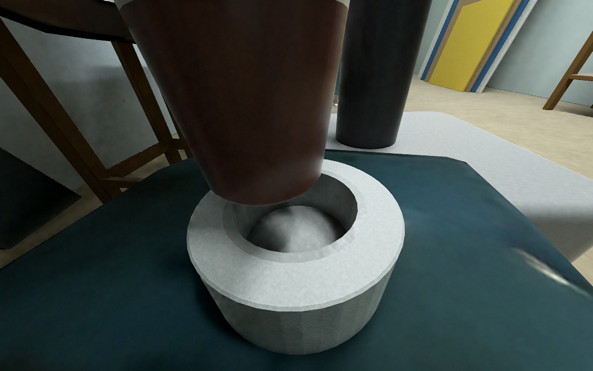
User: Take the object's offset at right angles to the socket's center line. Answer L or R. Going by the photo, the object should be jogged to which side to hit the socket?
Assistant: R

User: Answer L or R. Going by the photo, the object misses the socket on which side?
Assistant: L

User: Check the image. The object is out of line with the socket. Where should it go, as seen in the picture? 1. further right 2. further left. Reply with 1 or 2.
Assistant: 1

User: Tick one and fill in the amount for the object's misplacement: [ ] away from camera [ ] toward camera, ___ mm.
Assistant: Away from camera, 8.0 mm
